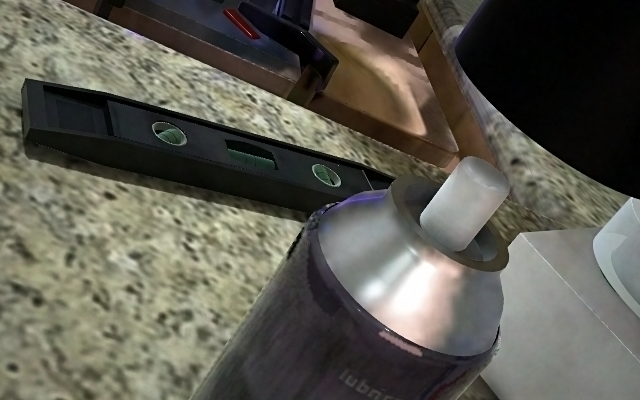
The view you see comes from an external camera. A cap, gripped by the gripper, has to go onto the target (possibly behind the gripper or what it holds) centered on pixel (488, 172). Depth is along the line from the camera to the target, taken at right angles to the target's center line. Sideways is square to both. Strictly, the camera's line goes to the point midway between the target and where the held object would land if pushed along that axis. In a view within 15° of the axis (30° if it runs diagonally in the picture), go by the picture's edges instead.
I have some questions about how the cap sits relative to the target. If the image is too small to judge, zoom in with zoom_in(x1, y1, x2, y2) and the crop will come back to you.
zoom_in(370, 0, 640, 270)
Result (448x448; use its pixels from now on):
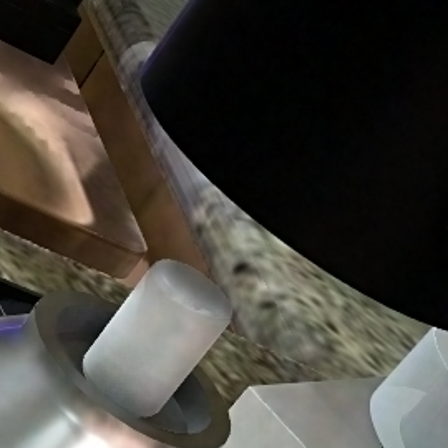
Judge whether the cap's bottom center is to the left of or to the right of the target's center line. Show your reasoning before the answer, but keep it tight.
Bottom at (321, 189), target at (196, 285)
Gap along the axis ≈ 18.6 mm
Pushed straight on, it lands at (228, 305)
Its miss has a component of 37.2 px to the right
Scale that way ≈ 8.12 px/mm
Offset = 37.2 / 8.12 = 4.6 mm
Answer: Right
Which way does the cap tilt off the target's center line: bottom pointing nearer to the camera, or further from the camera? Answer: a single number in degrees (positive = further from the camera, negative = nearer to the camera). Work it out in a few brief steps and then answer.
If it were straight, the cap would be seen about 75° from end-on
It's seen about 75° from end-on
Its top leans 75 - 75 = 0°
Answer: 0
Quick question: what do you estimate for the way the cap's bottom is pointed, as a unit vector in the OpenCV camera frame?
[-0.48, 0.73, 0.48]
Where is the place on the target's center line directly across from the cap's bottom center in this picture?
(288, 168)
